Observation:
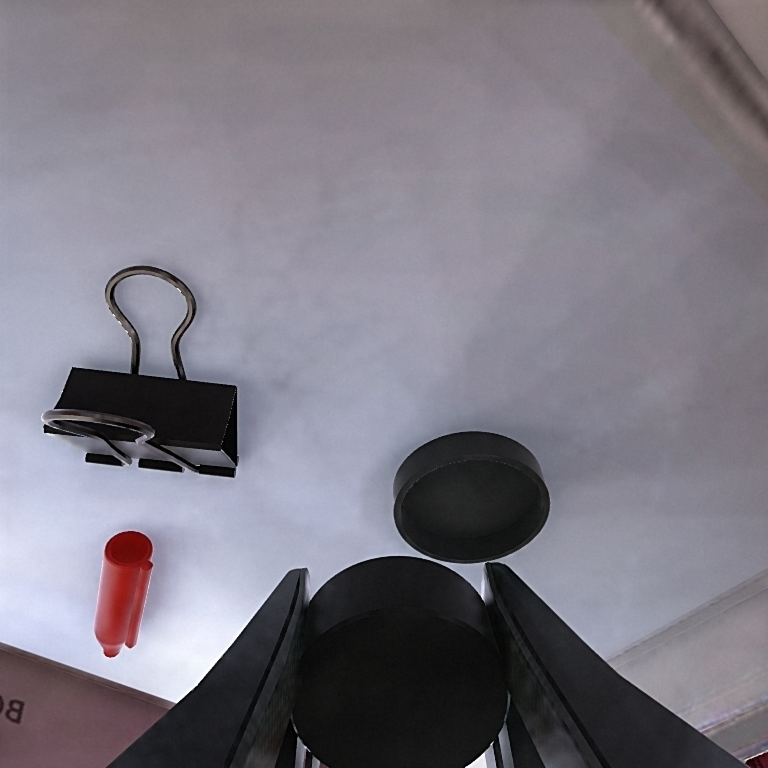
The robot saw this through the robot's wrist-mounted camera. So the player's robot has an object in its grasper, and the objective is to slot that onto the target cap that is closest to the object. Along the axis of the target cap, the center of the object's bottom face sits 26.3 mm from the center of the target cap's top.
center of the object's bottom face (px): (395, 638)
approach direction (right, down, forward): [0.00, -0.56, 0.83]
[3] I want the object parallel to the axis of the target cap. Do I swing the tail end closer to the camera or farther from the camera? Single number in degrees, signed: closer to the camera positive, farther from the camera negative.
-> -18
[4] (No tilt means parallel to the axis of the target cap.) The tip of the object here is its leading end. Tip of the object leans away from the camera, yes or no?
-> Yes
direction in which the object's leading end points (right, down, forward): [-0.02, -0.28, 0.96]
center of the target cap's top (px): (471, 514)
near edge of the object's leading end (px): (383, 554)
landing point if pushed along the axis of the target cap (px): (394, 516)
